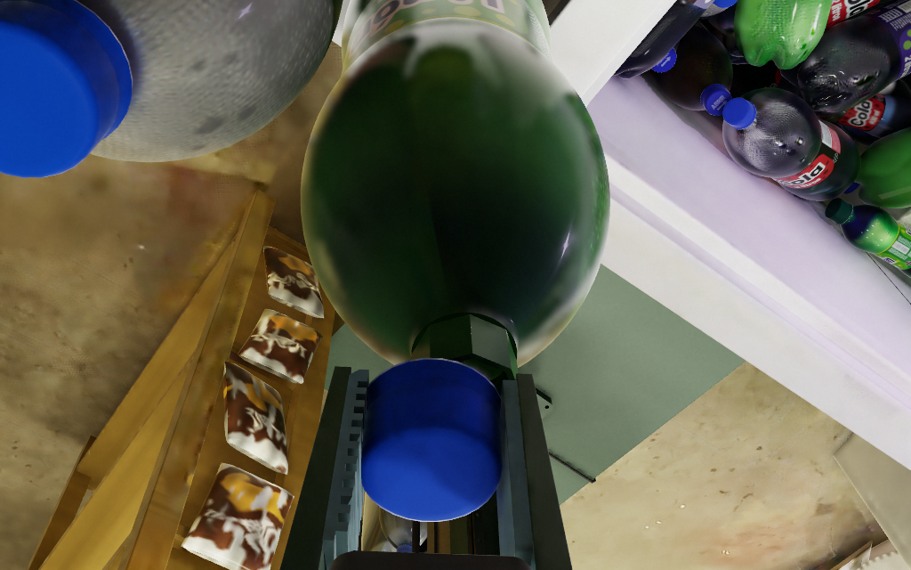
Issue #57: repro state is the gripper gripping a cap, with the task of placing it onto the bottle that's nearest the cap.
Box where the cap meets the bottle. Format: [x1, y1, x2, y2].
[230, 220, 560, 550]
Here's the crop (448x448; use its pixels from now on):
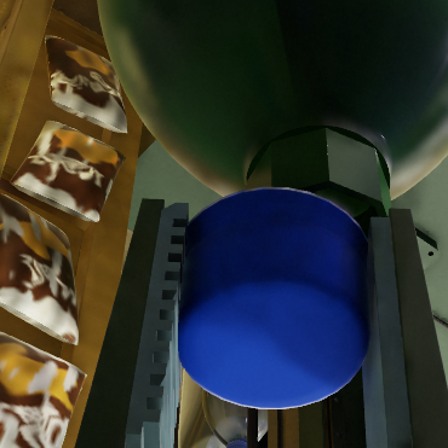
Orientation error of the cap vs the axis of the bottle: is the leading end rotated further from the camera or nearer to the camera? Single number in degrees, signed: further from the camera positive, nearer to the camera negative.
-1
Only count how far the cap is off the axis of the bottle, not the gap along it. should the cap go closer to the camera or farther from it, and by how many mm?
farther from the camera, 0.9 mm
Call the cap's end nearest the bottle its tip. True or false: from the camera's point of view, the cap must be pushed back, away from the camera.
True
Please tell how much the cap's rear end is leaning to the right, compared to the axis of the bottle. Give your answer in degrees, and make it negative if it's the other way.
-1
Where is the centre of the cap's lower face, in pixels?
[273, 262]
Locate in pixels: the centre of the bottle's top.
[321, 241]
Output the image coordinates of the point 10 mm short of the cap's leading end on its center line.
[272, 307]
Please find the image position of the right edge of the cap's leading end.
[371, 261]
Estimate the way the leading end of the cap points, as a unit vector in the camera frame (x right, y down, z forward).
[-0.01, -0.56, 0.83]
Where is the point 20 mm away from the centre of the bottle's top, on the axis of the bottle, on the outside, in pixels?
[326, 328]
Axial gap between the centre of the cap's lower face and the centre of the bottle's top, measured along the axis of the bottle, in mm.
5.9 mm
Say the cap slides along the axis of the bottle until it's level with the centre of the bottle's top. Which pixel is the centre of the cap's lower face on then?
[273, 239]
